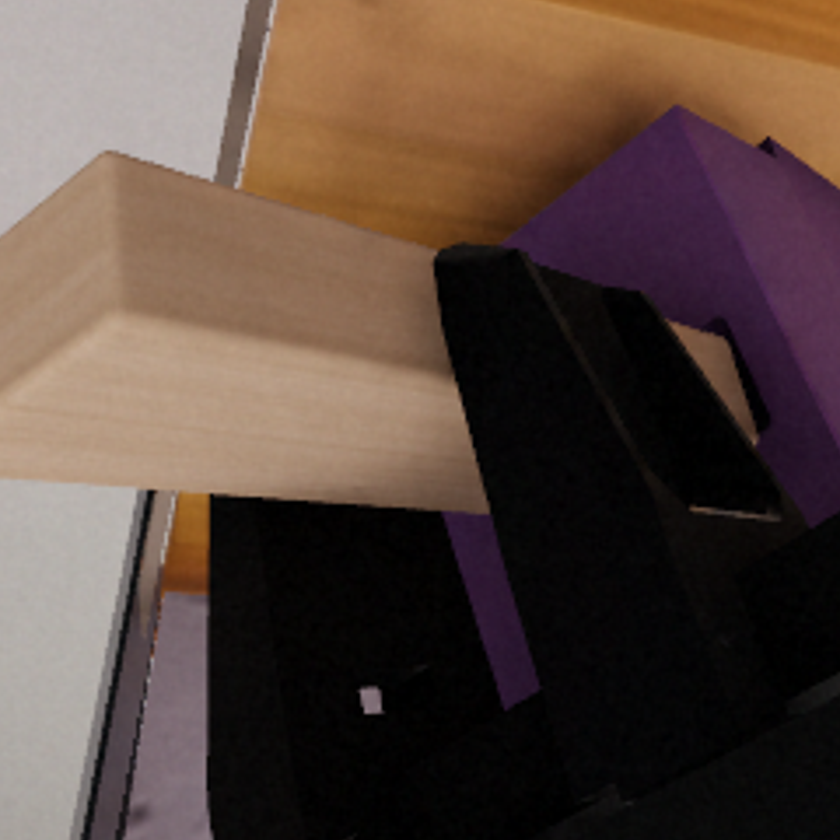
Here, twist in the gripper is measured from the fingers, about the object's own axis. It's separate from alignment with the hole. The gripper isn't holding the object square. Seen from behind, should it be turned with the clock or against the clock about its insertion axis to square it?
It should be turned against the clock.

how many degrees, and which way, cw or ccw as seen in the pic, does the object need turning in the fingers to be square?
7° ccw

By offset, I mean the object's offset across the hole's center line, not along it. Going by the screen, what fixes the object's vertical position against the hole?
Bring it higher

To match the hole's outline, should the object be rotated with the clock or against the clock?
against
